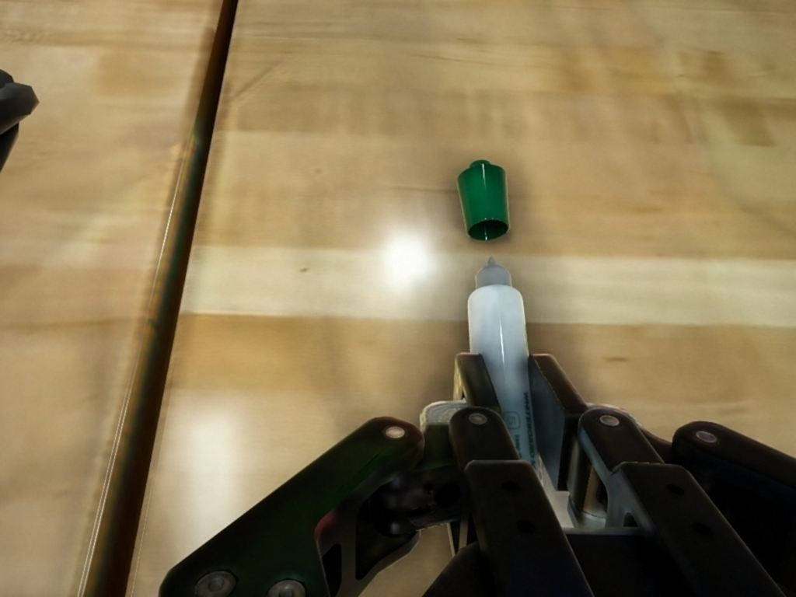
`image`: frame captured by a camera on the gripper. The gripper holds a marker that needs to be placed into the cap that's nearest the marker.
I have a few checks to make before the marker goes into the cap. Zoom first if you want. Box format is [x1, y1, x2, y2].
[400, 130, 660, 390]
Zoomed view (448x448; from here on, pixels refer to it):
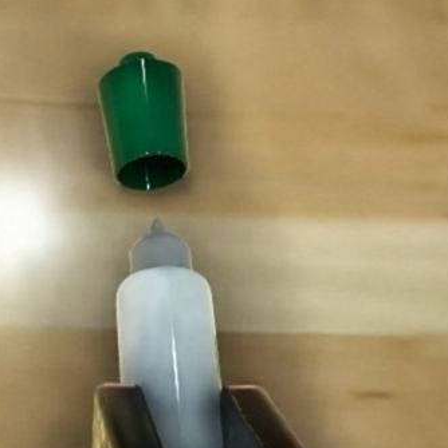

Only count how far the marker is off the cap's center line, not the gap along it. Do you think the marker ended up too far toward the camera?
Yes

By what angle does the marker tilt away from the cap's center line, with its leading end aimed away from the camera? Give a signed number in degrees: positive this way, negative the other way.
5.7

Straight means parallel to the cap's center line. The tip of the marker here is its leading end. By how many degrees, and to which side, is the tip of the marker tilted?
2.2° to the right

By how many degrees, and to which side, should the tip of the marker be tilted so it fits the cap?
2.2° to the left

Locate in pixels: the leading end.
(156, 219)

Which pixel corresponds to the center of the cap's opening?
(151, 172)

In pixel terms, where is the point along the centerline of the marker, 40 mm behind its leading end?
(172, 409)

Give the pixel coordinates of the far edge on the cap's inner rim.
(153, 188)

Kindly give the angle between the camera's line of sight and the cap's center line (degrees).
60.3 degrees

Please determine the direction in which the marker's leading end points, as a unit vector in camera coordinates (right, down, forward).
[0.01, -0.88, 0.48]

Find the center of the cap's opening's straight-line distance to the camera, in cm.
19.9 cm

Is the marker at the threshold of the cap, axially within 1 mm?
no

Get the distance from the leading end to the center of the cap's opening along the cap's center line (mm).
12 mm

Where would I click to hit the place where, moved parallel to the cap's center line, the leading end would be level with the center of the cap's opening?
(150, 167)

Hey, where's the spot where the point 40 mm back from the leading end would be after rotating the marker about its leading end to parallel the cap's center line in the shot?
(182, 415)
